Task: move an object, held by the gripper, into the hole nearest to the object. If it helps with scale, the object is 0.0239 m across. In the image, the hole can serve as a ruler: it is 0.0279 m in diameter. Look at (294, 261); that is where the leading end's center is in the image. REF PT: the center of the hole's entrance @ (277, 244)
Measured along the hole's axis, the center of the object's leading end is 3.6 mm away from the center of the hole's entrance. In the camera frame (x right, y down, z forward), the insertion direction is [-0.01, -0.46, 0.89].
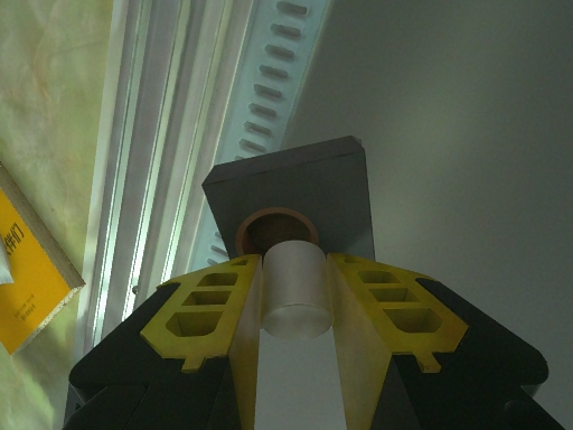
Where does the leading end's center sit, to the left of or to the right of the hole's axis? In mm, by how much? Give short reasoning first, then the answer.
Leading end at (294, 261), hole at (277, 244)
Gap along the axis ≈ 3.6 mm
Pushed straight in, it lands at (294, 256)
Its miss has a component of 16.7 px right
Scale that way ≈ 2.53 px/mm
Offset = 16.7 / 2.53 = 6.6 mm
So: 6.6 mm right
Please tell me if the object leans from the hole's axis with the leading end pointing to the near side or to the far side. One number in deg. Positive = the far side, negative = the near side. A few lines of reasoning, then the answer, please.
Leading end at (294, 261)
20 mm back along its center line: (296, 308)
If it were straight, that would be at (296, 298)
The difference has a component of 10.7 px to the far side
At about 2.24 px/mm, that's 10.7 / 2.24 = 4.8 mm
Its tail end leans asin(4.8 / 20) = 14° that way, so its leading end points to the near side
So: -14
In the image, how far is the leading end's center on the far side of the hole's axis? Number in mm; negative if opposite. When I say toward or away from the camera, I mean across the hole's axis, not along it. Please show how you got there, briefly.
Leading end at (294, 261), hole at (277, 244)
Gap along the axis ≈ 3.6 mm
Pushed straight in, it lands at (294, 256)
Its miss has a component of 11.7 px to the far side
Scale that way ≈ 2.1 px/mm
Offset = 11.7 / 2.1 = 5.6 mm
So: 5.6
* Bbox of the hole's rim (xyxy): [241, 212, 313, 273]
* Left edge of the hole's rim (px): (241, 245)
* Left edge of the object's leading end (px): (263, 262)
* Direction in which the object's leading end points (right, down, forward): [-0.01, -0.66, 0.75]
